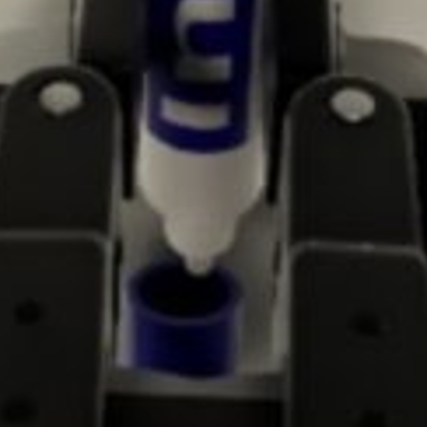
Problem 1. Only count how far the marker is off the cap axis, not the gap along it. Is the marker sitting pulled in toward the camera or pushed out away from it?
Pulled in toward the camera, 2.5 mm.
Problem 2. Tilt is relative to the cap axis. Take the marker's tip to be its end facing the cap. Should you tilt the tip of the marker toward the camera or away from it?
toward
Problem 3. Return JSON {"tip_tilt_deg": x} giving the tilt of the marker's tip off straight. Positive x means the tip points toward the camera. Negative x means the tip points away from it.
{"tip_tilt_deg": -16}
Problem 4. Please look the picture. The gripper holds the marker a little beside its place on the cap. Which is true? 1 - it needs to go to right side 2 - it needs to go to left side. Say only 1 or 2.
2
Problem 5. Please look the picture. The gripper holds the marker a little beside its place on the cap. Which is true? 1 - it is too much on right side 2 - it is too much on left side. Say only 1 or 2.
1
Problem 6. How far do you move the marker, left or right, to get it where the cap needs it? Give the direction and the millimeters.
2.0 mm left
